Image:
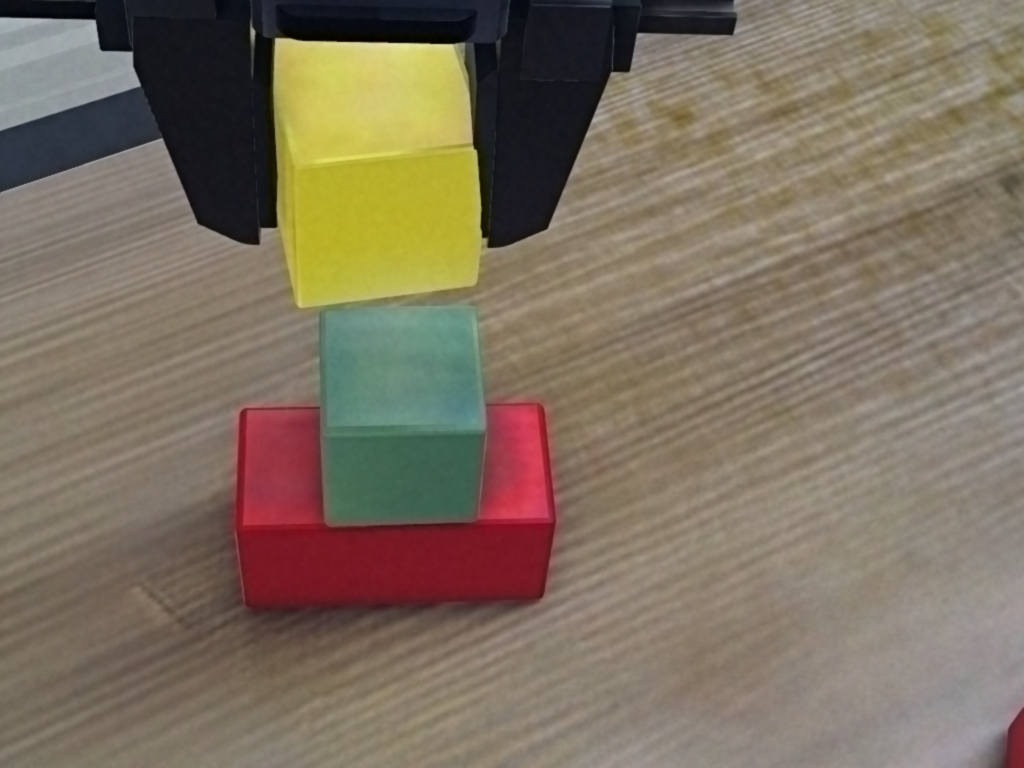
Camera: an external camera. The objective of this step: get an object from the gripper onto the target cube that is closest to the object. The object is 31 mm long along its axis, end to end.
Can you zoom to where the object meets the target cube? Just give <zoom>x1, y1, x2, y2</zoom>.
<zoom>80, 0, 660, 580</zoom>
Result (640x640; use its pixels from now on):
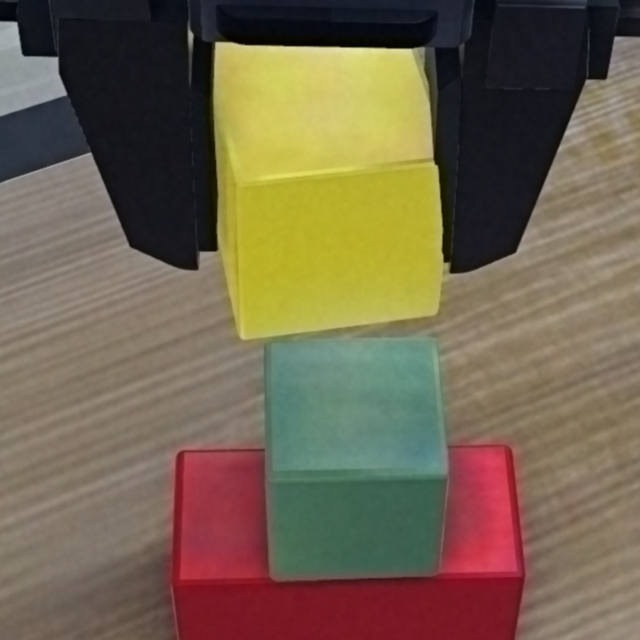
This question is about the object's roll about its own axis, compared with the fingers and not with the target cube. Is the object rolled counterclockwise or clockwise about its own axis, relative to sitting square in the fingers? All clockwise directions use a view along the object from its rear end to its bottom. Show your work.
Across its bottom, its midline runs from x=223, y=268 to x=417, y=245
Square in the fingers, that would run from x=222, y=255 to x=419, y=257
So it's rolled about 10° counterclockwise
Answer: counterclockwise
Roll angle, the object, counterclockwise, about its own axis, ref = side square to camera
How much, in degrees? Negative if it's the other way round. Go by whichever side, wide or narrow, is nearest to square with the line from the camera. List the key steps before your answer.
Across its bottom, its midline runs from x=223, y=268 to x=417, y=245
Square to the camera, that would run from x=222, y=253 to x=419, y=259
So it's rolled about 12° counterclockwise
Answer: 12
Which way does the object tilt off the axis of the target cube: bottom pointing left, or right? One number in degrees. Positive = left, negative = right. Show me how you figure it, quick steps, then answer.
Bottom at x=321, y=256
30 mm back along its center line: x=325, y=100
If it were straight, that would be at x=321, y=100
The difference has a component of 4.0 px right
At about 7.58 px/mm, that's 4.0 / 7.58 = 0.5 mm
Its rear end leans asin(0.5 / 30) = 1° that way, so its bottom points left
Answer: 1
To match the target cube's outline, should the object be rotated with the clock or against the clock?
with
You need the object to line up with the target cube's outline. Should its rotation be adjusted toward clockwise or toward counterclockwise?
It should be adjusted toward clockwise.
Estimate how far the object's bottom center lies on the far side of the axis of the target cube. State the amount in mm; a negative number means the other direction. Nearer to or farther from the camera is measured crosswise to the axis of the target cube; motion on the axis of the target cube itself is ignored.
0.9
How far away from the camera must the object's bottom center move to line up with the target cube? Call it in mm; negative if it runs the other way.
-0.9
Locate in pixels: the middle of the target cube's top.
x=354, y=403
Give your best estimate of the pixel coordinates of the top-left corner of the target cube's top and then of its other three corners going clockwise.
x=263, y=335, x=438, y=332, x=451, y=474, x=264, y=479
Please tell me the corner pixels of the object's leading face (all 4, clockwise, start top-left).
x=208, y=198, x=396, y=177, x=439, y=317, x=239, y=342
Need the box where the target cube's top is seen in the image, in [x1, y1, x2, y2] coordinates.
[263, 332, 451, 479]
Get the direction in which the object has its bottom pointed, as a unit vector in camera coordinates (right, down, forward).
[-0.09, 0.61, 0.79]
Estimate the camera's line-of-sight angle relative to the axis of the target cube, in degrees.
38°
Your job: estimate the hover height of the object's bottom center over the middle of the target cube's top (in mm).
33.4 mm
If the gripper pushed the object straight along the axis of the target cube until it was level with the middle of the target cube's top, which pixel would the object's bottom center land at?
x=321, y=398
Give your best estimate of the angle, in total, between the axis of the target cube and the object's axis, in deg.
1°
